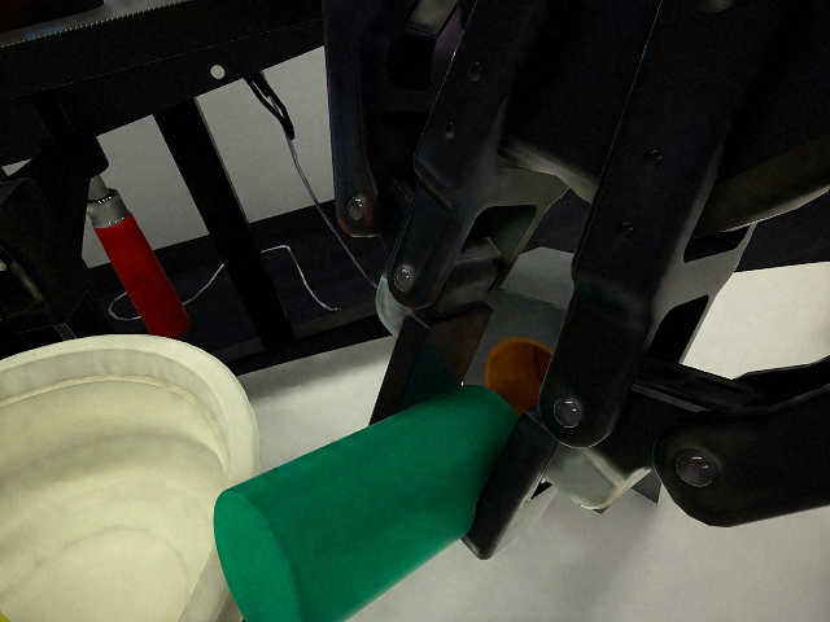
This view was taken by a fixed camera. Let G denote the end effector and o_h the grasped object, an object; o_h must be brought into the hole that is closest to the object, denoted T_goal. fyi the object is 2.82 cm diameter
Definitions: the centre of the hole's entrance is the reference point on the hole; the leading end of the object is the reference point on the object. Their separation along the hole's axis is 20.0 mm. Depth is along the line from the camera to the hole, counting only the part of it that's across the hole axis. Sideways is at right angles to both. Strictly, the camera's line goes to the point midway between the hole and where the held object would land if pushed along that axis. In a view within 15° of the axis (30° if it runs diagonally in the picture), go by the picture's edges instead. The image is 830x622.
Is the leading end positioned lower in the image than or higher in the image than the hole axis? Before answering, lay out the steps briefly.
Leading end at [483, 441], hole at [531, 395]
Gap along the axis ≈ 20.0 mm
Pushed straight in, it lands at [535, 407]
Its miss has a component of 12.7 px toward the bottom of the picture
Scale that way ≈ 4.03 px/mm
Offset = 12.7 / 4.03 = 3.2 mm
Final answer: lower
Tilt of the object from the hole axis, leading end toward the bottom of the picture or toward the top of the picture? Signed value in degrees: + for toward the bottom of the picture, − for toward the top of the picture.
+2
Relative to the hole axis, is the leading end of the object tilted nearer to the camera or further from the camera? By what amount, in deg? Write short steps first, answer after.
If it were straight, the object would be seen about 53° from end-on
It's seen about 46° from end-on
Its rear end leans 53 - 46 = 7° nearer to the camera, so its leading end points further from the camera
Final answer: 7 degrees further
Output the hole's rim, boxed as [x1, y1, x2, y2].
[488, 341, 581, 448]
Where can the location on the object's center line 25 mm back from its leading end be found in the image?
[406, 486]
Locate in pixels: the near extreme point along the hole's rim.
[567, 371]
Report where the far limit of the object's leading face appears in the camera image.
[450, 462]
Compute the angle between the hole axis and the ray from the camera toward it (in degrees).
47
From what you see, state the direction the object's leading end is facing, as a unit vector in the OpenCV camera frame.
[0.71, -0.20, 0.67]
